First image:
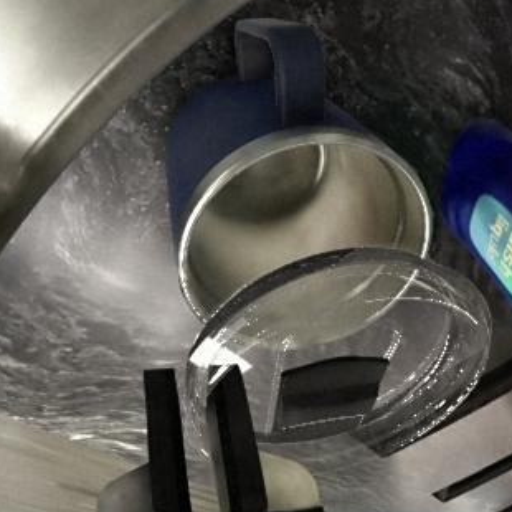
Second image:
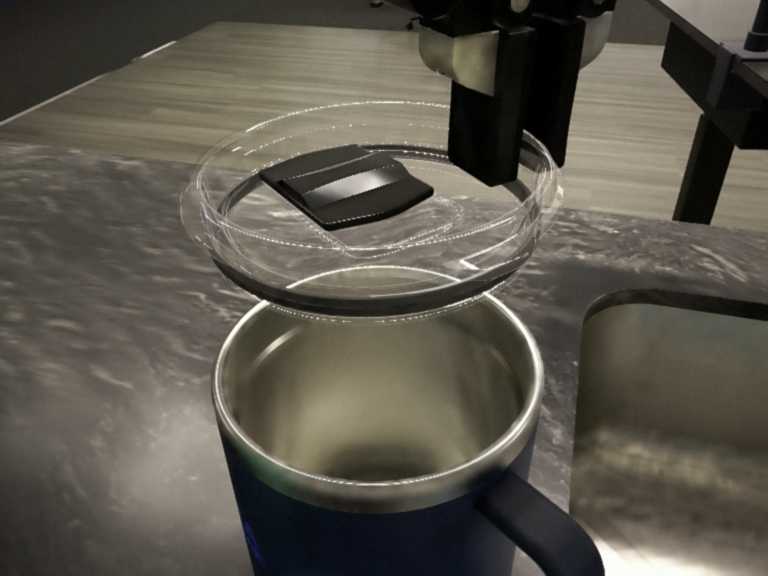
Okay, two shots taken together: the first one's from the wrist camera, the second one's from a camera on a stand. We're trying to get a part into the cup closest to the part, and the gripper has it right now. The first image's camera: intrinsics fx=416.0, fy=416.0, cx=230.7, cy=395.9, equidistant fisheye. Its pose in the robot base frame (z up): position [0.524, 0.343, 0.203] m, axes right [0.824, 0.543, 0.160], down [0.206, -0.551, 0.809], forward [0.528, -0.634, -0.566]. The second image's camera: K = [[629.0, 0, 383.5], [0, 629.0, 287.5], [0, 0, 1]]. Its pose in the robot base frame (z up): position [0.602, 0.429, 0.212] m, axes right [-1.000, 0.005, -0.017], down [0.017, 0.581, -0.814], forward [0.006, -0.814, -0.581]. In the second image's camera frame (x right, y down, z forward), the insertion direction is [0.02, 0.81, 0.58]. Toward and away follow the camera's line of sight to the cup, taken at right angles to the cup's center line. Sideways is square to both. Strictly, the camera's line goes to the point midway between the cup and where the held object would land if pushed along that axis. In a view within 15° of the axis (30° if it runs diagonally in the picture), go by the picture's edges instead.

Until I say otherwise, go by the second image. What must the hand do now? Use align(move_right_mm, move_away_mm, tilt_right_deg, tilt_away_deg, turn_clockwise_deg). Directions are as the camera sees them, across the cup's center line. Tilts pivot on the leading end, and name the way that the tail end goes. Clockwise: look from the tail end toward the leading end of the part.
align(-0.2, -9.2, 1, -1, 0)
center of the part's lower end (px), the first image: (327, 355)
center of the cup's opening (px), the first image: (313, 262)
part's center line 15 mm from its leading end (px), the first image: (343, 398)
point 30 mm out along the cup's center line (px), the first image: (344, 326)
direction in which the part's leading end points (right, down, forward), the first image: [-0.17, -0.82, 0.55]
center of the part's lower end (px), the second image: (374, 229)
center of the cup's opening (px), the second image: (377, 353)
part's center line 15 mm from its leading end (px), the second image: (371, 174)
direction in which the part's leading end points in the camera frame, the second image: [0.04, 0.82, 0.57]
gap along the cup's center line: 34 mm
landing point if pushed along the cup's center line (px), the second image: (377, 331)
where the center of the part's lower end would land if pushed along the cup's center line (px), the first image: (296, 281)
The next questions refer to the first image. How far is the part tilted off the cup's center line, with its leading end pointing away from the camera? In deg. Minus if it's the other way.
-1
